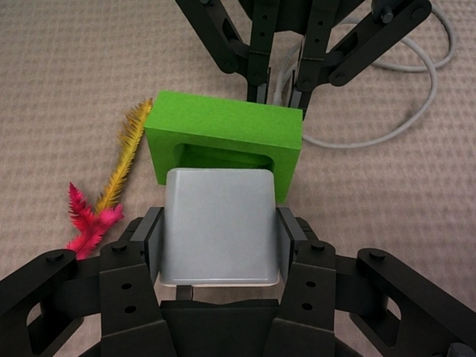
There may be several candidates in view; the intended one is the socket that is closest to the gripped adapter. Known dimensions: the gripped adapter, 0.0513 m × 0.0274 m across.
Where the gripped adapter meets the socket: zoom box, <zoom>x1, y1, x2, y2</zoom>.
<zoom>80, 70, 340, 330</zoom>
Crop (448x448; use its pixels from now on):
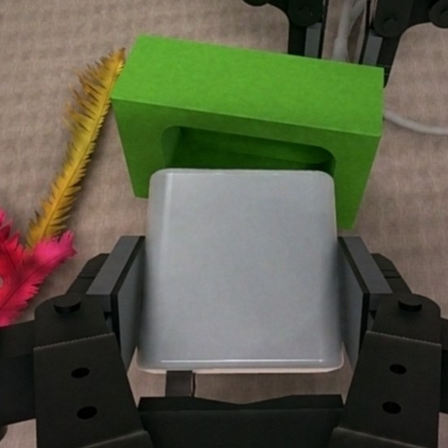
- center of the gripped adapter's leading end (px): (242, 185)
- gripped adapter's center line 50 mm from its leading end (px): (240, 364)
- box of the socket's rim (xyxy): [158, 122, 339, 208]
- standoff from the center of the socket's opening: 9.5 mm
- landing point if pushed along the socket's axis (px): (248, 161)
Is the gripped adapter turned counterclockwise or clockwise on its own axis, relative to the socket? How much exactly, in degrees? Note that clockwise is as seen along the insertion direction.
clockwise, 2 deg
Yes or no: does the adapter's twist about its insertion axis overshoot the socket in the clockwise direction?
Yes
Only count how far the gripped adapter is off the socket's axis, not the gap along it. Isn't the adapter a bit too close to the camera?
Yes
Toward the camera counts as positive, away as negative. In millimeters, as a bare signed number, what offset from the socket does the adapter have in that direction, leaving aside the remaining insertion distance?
3.4
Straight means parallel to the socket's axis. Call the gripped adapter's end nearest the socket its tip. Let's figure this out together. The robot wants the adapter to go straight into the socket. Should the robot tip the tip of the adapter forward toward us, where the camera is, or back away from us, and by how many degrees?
Back away from us, 15 degrees.
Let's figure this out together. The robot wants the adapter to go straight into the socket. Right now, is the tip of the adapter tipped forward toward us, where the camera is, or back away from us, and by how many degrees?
Forward toward us, 15 degrees.
